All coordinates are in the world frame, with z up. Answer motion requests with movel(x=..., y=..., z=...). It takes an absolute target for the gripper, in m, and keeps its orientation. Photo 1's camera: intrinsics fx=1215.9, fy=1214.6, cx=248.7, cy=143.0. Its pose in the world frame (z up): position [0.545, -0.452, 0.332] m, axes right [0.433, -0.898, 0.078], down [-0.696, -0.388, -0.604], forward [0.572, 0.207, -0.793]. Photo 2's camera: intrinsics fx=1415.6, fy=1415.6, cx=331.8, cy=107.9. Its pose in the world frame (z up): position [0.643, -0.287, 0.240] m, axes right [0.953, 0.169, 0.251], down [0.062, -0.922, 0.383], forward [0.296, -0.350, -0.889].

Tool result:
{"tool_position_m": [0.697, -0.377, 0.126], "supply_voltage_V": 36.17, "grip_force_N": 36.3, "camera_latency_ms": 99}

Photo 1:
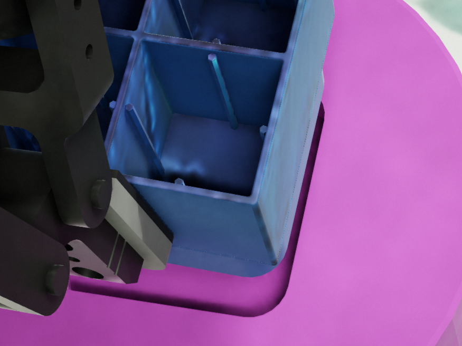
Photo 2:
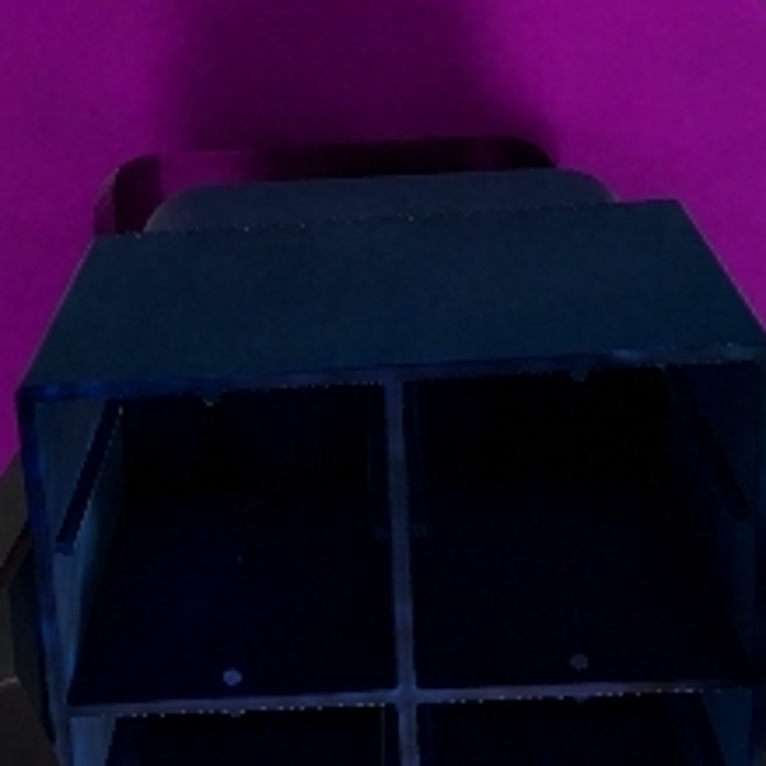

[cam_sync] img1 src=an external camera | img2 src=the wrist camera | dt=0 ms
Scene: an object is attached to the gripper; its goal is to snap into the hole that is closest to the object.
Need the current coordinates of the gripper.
[0.697, -0.377, 0.126]
